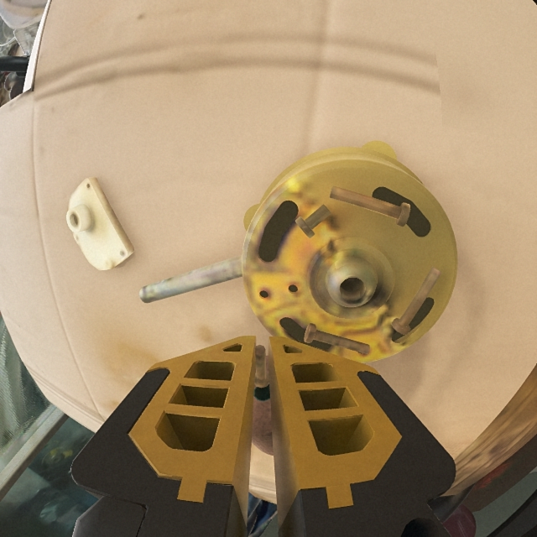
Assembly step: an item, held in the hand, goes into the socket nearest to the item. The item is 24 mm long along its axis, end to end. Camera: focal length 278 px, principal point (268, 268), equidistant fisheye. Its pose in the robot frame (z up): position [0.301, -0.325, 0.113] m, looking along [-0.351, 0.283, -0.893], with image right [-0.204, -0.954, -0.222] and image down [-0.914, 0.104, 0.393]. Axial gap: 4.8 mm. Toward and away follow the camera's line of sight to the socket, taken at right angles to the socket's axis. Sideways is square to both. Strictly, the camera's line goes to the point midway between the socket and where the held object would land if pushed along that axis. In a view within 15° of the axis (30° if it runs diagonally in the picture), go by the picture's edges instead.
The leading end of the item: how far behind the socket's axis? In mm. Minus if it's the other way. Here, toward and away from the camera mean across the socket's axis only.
2.3

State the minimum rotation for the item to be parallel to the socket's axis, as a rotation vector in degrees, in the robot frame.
[-4, 2, 15]

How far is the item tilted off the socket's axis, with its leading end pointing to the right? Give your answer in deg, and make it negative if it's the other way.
-10.9

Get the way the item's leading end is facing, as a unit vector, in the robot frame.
[-0.92, 0.26, -0.29]

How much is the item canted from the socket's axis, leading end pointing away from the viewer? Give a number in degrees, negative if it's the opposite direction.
10.7

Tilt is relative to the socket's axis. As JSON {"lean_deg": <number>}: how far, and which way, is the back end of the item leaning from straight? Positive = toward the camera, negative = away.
{"lean_deg": 10.7}

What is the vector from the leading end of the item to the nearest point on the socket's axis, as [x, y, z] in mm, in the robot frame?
[-0.7, -0.1, 2.6]

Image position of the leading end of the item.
(261, 380)

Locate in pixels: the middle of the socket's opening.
(263, 391)

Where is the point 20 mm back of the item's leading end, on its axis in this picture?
(260, 355)

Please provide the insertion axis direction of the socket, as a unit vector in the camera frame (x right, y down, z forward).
[0.26, 0.78, 0.58]

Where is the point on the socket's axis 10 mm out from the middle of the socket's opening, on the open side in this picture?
(256, 380)

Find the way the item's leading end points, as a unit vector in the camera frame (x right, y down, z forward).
[0.00, 0.75, 0.66]

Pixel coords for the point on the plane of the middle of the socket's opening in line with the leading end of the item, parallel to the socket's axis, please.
(264, 386)

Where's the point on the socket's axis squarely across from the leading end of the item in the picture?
(260, 386)

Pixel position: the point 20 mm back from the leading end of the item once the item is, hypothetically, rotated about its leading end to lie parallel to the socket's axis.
(245, 352)
